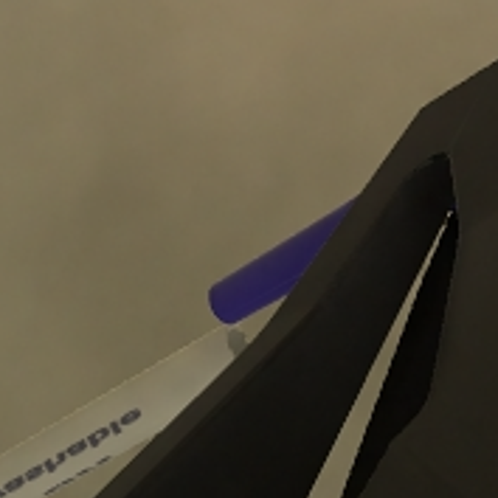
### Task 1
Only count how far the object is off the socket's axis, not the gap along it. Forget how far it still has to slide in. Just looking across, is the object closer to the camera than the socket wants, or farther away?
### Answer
closer

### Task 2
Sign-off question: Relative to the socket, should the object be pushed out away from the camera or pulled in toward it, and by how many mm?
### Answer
Out away from the camera, 7 mm

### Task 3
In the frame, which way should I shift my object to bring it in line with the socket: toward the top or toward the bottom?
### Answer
bottom

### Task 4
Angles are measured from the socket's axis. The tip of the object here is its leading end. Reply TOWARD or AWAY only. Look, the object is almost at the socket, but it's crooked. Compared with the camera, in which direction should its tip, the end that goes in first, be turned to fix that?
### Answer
TOWARD

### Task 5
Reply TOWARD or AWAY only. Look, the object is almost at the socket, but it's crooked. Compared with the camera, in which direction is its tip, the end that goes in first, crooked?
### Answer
AWAY
